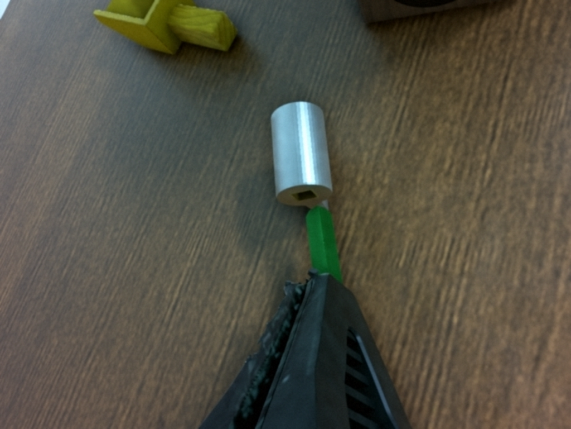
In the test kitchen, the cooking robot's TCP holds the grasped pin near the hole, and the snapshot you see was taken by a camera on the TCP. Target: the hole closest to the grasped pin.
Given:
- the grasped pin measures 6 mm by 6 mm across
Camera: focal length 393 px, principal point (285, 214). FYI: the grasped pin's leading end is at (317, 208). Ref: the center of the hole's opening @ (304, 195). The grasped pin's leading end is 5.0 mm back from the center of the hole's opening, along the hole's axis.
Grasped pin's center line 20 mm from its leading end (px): (326, 267)
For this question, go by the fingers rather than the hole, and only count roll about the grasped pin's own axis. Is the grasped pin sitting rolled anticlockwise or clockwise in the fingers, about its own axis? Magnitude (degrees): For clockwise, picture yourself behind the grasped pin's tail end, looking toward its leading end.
Anticlockwise, 12 deg
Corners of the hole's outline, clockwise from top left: (290, 194), (310, 189), (317, 196), (298, 201)
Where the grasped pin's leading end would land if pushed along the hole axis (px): (316, 194)
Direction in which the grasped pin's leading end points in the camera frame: [-0.08, -0.86, 0.50]
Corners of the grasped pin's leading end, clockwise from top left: (306, 210), (317, 203), (328, 207), (318, 214)
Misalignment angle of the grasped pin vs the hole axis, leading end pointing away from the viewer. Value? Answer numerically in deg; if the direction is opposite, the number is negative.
+10
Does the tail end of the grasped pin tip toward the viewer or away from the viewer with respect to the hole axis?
Toward
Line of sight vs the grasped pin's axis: 60 deg
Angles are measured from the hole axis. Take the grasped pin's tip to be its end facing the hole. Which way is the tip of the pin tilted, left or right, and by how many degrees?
Left, 2 degrees
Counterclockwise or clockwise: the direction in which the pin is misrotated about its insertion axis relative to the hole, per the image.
counterclockwise
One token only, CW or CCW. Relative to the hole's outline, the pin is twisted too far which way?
CCW
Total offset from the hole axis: 3.8 mm
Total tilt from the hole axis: 10 deg
